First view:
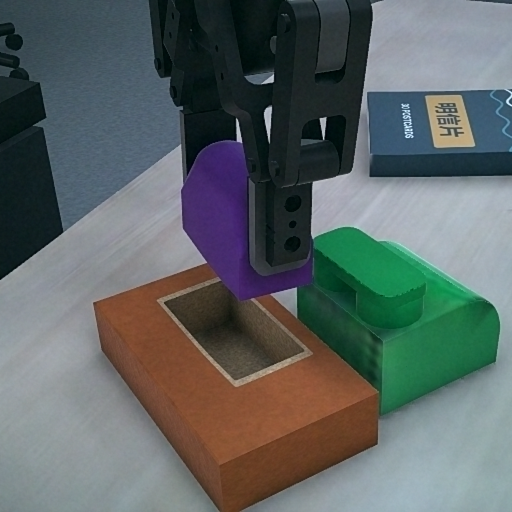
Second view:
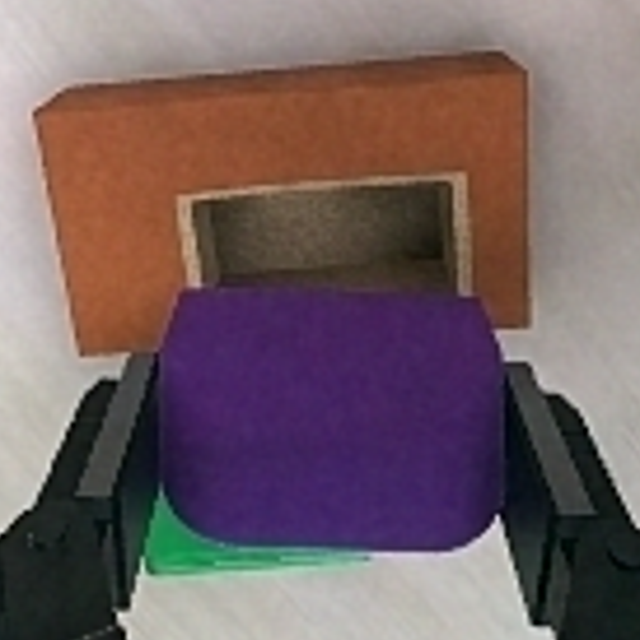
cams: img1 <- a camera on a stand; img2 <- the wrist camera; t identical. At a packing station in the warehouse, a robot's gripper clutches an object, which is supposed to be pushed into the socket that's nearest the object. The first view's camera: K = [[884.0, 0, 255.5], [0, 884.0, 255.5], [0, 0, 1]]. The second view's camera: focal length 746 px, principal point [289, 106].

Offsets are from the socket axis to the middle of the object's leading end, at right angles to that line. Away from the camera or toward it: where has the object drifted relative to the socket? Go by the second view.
Away from it
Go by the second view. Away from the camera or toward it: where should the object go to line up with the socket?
Toward it
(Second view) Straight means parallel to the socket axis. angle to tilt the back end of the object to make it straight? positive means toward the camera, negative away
+4°
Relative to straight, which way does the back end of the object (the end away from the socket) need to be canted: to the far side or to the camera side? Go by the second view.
Camera side
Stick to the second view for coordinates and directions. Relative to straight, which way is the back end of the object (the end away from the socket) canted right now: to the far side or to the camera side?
Far side
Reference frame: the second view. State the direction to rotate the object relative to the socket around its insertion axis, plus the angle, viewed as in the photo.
counterclockwise, 6°
